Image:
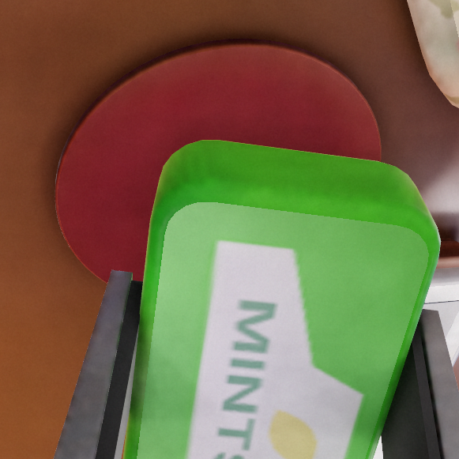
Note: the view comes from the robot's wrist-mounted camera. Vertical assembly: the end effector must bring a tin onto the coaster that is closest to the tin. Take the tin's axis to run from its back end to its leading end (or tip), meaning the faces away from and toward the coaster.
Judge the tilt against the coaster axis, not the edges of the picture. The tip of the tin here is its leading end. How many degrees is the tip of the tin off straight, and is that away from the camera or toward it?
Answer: 12°, away from the camera
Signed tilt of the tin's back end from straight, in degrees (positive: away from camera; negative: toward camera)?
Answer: -12°
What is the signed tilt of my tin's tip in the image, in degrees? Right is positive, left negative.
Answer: 10°
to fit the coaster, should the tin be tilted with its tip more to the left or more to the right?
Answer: left
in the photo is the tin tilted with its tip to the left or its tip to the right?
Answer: right
